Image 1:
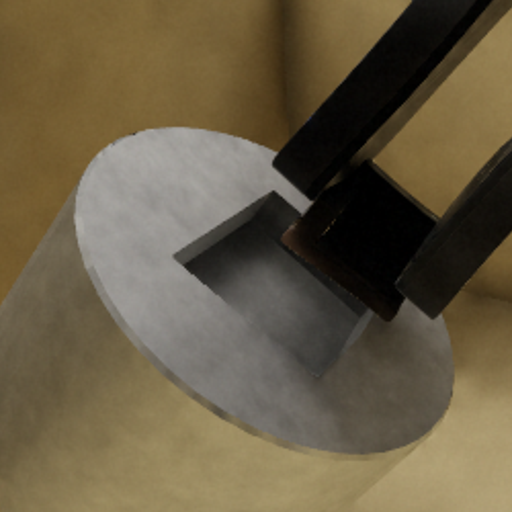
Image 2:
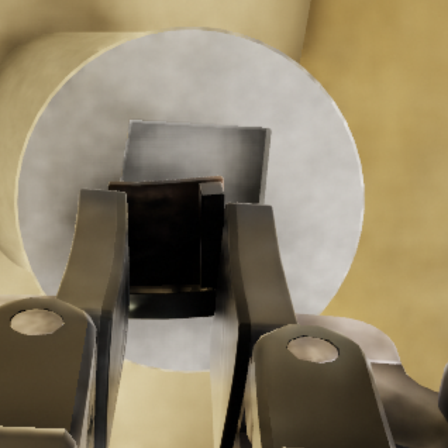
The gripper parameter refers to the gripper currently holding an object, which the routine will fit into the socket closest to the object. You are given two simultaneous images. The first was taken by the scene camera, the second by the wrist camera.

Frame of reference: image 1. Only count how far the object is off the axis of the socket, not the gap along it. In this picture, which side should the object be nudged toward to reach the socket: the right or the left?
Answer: It should be nudged toward the left.
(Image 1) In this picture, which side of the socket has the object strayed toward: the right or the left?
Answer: It has strayed toward the right.
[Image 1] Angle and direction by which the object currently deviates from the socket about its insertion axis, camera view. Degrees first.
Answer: 6° counterclockwise
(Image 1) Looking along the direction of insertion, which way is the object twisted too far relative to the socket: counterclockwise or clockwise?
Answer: counterclockwise
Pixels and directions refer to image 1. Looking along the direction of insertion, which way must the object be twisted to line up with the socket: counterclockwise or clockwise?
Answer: clockwise
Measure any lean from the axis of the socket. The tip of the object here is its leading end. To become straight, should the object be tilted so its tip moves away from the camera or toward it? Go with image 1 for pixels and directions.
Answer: It should be tilted so its tip moves away from the camera.
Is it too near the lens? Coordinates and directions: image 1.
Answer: No
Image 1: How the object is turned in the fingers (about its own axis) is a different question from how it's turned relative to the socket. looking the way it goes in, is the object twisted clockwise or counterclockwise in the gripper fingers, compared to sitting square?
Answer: counterclockwise
